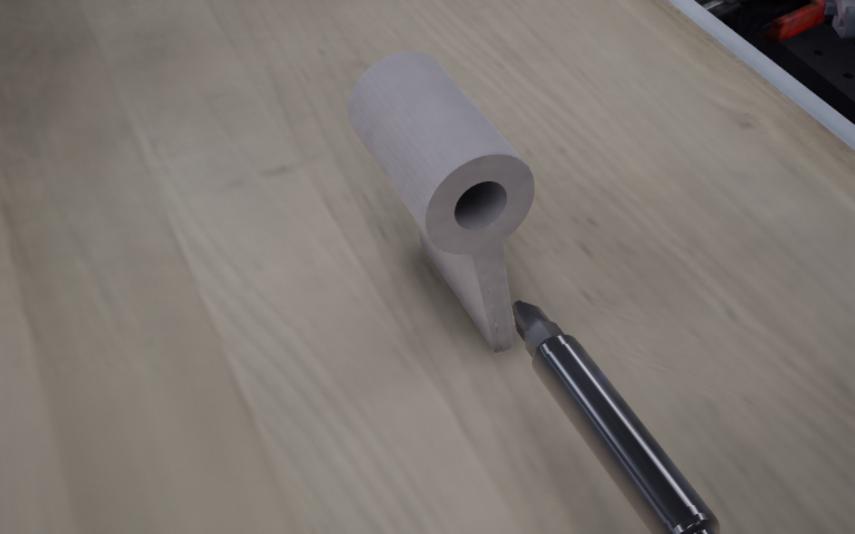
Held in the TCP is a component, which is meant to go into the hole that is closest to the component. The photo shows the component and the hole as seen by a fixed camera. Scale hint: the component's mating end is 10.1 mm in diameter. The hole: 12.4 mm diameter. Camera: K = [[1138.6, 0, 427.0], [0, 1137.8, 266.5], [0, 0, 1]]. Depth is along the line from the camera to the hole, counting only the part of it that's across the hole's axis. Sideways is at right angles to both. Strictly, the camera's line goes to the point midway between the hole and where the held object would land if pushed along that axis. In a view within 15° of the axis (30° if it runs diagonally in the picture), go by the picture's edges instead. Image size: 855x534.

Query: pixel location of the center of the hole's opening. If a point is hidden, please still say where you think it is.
[480, 205]
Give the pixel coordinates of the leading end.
[517, 304]
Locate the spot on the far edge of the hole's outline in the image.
[492, 222]
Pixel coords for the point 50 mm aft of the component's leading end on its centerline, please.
[656, 490]
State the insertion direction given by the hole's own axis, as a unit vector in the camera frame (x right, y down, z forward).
[-0.40, -0.59, 0.70]
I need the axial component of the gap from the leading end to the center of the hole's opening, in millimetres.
27.8 mm
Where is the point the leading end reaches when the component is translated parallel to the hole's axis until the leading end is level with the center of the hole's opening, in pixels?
[457, 224]
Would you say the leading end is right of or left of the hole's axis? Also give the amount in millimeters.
left, 6.3 mm
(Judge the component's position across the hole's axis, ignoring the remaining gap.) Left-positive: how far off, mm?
6.3 mm
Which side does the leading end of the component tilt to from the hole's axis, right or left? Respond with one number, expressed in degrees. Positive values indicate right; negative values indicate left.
0
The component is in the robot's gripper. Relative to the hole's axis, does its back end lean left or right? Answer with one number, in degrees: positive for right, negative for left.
0
